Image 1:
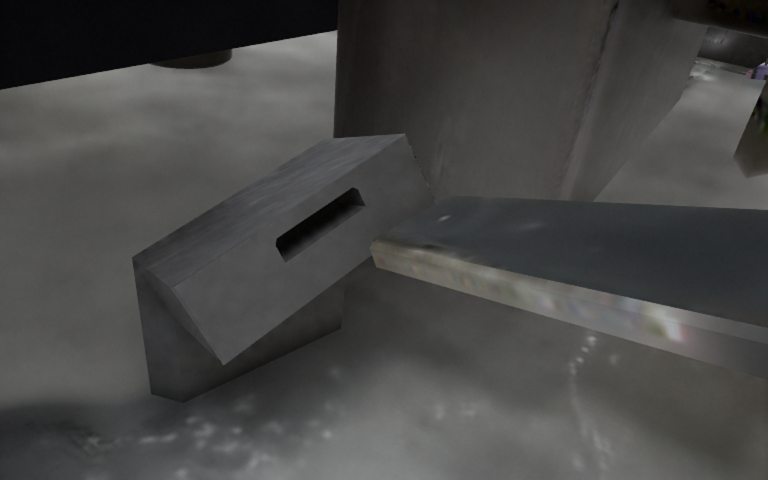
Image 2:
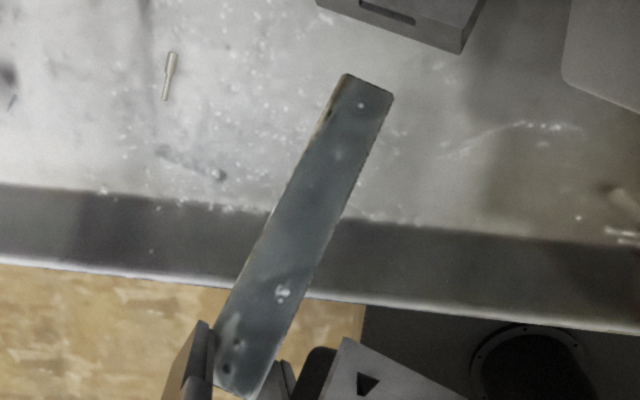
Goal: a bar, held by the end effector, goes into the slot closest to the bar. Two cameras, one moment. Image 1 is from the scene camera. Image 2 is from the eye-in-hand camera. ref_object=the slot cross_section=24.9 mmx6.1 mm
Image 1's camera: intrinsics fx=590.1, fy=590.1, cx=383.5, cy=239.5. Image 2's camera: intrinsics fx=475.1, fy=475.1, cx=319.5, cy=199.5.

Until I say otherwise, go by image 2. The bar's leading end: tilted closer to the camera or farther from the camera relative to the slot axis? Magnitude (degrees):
Farther, 1 deg
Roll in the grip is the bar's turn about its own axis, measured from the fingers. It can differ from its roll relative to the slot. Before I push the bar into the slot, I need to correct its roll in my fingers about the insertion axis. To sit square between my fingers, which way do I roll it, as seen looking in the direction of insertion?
Clockwise
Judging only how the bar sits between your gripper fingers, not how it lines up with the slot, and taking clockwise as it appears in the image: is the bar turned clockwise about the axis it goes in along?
No
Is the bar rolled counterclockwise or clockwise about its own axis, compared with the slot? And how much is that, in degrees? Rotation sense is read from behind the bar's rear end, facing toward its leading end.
Clockwise, 7 deg
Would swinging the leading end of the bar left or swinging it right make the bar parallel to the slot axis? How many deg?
Right, 1 deg
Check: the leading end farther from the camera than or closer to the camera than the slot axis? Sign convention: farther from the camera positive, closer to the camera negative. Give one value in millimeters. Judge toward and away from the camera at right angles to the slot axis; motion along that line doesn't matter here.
0.2
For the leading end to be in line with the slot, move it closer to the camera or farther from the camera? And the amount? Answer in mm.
Closer, 0.2 mm
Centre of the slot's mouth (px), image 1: (321, 223)
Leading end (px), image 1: (411, 228)
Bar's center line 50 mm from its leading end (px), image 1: (633, 259)
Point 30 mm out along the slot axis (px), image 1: (389, 236)
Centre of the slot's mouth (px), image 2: (386, 12)
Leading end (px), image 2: (369, 83)
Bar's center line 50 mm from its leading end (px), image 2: (315, 197)
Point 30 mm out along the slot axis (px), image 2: (353, 79)
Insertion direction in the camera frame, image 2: [0.44, -0.90, 0.05]
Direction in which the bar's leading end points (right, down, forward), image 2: [0.43, -0.90, 0.07]
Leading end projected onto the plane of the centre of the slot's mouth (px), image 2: (400, 20)
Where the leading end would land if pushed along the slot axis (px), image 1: (344, 217)
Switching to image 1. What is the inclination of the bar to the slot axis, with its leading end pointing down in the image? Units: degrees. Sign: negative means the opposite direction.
1
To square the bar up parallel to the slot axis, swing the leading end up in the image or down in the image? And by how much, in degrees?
Up, 1 deg
